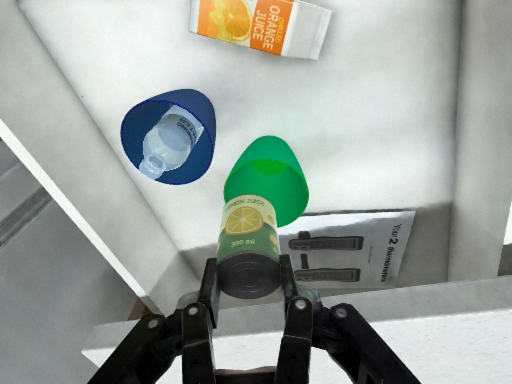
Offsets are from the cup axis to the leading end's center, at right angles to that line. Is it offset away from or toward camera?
Toward

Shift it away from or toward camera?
Away

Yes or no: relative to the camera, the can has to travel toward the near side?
No

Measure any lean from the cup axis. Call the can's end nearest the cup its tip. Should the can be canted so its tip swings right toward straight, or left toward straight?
Right

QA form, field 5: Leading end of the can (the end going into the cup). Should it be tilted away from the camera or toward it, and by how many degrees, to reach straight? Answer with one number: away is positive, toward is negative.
-2°

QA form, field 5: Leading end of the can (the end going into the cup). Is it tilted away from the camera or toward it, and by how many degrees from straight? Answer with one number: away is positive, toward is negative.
2°

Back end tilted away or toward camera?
toward

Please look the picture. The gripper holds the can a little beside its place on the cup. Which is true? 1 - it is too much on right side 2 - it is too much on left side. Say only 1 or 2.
2

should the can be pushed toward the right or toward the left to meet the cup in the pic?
toward the right
